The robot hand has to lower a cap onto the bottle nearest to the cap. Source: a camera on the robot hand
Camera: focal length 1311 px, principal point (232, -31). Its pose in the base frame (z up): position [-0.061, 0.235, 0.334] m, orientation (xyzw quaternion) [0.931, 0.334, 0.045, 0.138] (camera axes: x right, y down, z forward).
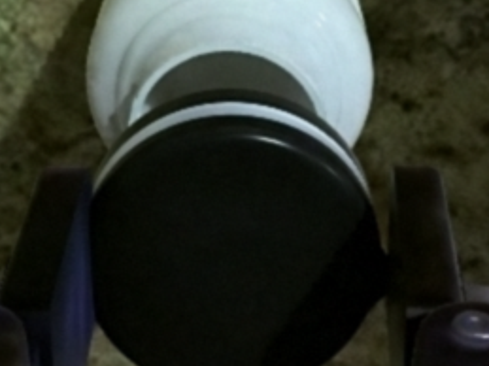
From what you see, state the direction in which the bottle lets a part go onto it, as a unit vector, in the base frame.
[0.00, 0.00, -1.00]

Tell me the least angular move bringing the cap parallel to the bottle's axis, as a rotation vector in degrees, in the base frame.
[1, -1, 0]

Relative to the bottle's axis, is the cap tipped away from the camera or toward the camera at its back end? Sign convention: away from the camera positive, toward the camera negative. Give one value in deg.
0

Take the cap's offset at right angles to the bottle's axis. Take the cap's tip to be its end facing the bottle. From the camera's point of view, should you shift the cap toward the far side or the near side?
The near side

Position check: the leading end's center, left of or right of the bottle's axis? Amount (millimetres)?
0.6 mm right

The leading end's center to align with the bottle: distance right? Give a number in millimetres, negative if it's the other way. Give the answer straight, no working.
-0.6

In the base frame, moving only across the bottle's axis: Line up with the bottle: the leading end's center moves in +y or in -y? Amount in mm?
1.5 mm +y

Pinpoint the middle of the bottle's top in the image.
(228, 137)

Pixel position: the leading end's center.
(229, 219)

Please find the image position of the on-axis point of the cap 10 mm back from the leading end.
(230, 253)

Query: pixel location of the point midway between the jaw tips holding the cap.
(231, 229)

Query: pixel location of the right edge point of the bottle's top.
(329, 140)

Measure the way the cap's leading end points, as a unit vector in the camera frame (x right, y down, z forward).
[-0.01, -0.28, 0.96]

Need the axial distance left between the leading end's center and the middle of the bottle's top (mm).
22.9

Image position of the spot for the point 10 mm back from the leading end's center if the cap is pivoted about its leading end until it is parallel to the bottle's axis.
(229, 254)

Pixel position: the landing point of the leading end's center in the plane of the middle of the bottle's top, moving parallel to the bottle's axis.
(231, 151)
